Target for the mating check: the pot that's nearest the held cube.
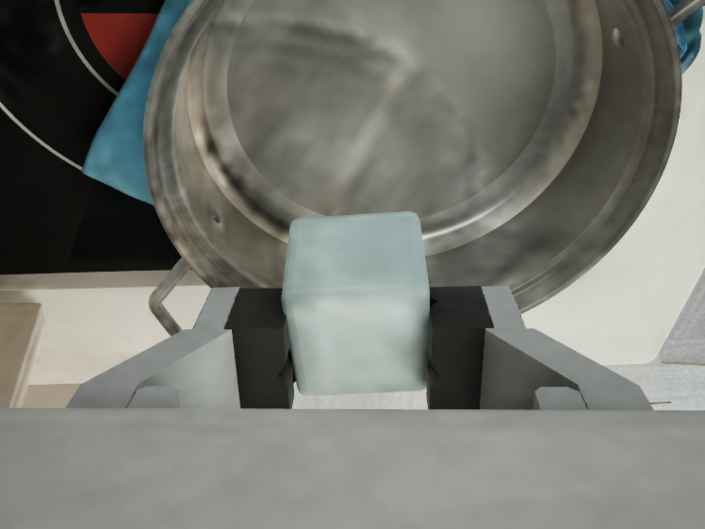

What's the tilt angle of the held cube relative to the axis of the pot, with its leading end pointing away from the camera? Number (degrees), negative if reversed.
6

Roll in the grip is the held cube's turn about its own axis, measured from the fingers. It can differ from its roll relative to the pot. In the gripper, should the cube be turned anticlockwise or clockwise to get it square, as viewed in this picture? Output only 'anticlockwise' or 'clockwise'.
clockwise

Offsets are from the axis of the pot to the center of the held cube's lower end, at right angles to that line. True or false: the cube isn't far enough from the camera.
False

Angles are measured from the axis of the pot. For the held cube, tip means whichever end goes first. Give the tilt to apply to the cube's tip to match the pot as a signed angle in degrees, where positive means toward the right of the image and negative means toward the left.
-4°

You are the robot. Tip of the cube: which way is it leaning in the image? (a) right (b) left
a
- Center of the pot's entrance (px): x=414, y=172
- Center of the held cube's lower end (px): x=358, y=262
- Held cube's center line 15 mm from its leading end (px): x=358, y=315
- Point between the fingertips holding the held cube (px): x=360, y=317
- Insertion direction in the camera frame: [-0.09, -0.69, 0.72]
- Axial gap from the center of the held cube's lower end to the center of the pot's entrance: 8.9 mm
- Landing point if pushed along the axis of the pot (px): x=353, y=233
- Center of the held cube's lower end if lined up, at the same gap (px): x=422, y=201
